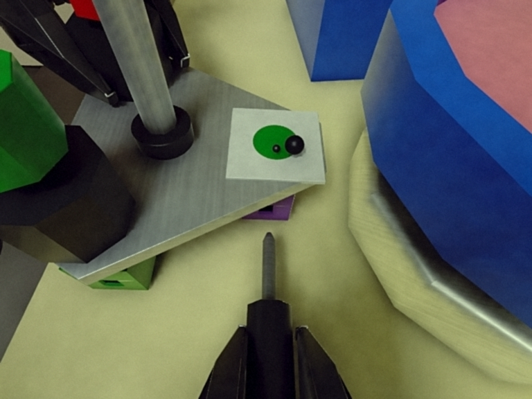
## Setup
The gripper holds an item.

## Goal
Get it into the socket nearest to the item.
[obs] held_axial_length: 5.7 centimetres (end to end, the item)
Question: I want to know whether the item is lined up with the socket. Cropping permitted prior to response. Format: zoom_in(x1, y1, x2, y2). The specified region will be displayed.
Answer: zoom_in(180, 140, 350, 310)
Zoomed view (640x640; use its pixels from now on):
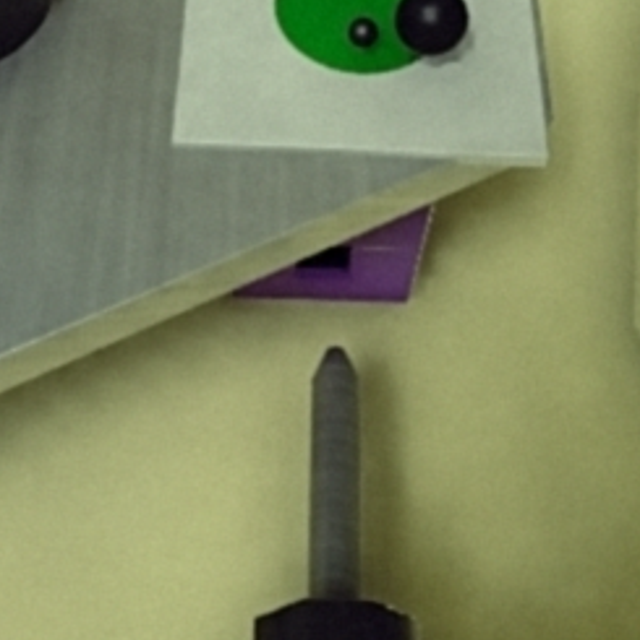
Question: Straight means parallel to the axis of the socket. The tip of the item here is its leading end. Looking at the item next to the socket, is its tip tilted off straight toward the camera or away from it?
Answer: Its tip is tilted off away from the camera.
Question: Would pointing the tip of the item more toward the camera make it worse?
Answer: No
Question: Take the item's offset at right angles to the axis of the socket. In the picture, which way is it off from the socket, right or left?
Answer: right
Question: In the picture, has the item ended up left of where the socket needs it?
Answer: No
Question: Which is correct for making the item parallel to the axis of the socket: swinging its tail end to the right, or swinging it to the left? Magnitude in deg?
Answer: 0.5 degrees left
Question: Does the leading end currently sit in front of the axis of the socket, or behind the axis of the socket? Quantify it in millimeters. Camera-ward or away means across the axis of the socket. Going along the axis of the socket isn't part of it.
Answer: 6.0 mm in front
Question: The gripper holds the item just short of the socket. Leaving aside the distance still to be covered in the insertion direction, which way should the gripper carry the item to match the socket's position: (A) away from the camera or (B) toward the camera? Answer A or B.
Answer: A
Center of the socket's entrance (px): [323, 260]
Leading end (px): [335, 348]
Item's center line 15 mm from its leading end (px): [335, 479]
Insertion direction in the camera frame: [0.02, -0.85, 0.52]
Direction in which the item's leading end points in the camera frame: [0.01, -0.76, 0.66]
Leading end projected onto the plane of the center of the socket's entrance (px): [337, 234]
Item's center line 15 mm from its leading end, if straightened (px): [333, 489]
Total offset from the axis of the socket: 6.2 mm
